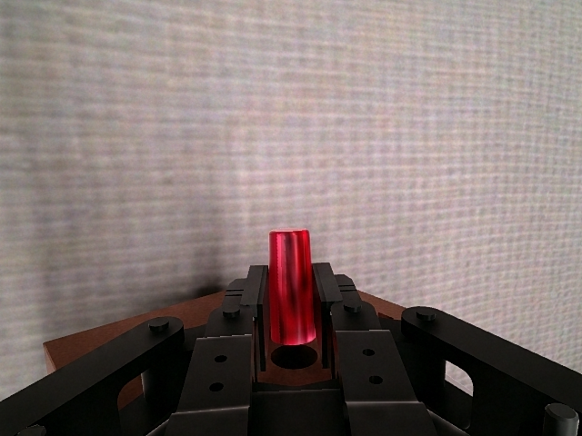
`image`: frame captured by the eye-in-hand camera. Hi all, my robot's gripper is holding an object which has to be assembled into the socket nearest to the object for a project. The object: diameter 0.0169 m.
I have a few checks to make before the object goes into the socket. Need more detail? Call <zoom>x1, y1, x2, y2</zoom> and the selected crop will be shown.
<zoom>150, 170, 370, 390</zoom>
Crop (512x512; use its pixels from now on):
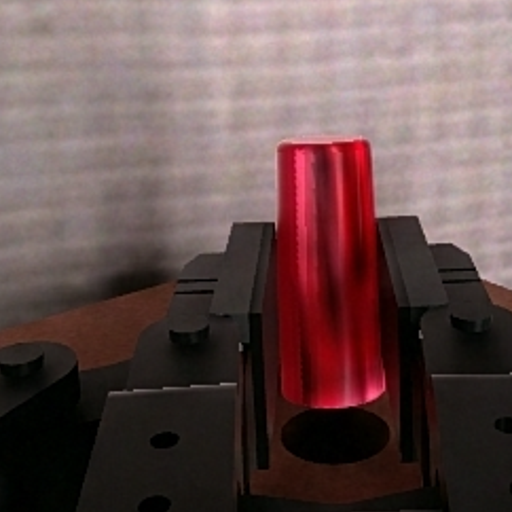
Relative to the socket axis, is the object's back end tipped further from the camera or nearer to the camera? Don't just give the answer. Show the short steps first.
If it were straight, the object would be seen about 62° from end-on
It's seen about 70° from end-on
Its back end leans 70 - 62 = 8° further from the camera, so its leading end points nearer to the camera
Final answer: Further
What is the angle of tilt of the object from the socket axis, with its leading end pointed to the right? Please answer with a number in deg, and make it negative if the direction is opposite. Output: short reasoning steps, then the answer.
Leading end at [333, 388]
30 mm back along its center line: [326, 208]
If it were straight, that would be at [329, 213]
The difference has a component of 3.5 px to the left
At about 6.26 px/mm, that's 3.5 / 6.26 = 0.6 mm
Its back end leans asin(0.6 / 30) = 1° that way, so its leading end points to the right
Final answer: 1
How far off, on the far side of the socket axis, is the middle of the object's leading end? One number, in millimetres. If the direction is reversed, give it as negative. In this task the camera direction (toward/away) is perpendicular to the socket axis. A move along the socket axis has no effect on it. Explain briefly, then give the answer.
Leading end at [333, 388], socket at [335, 433]
Gap along the axis ≈ 6.8 mm
Pushed straight in, it lands at [334, 426]
Its miss has a component of 7.0 px further from the camera
Scale that way ≈ 3.21 px/mm
Offset = 7.0 / 3.21 = 2.2 mm
Final answer: 2.2
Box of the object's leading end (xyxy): [281, 370, 384, 408]
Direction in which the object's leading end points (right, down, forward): [0.04, 1.00, 0.08]
